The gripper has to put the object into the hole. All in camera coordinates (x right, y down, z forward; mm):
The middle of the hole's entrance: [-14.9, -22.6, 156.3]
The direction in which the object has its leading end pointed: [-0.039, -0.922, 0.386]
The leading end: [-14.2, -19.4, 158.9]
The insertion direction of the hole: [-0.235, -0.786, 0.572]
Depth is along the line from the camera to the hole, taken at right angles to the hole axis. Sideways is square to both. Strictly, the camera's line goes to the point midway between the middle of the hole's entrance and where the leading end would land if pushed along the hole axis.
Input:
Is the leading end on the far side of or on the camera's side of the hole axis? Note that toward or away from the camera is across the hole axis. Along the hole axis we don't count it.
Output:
Far side

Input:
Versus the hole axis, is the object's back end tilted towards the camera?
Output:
No

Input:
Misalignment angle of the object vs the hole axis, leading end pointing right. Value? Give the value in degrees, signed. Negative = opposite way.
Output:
12
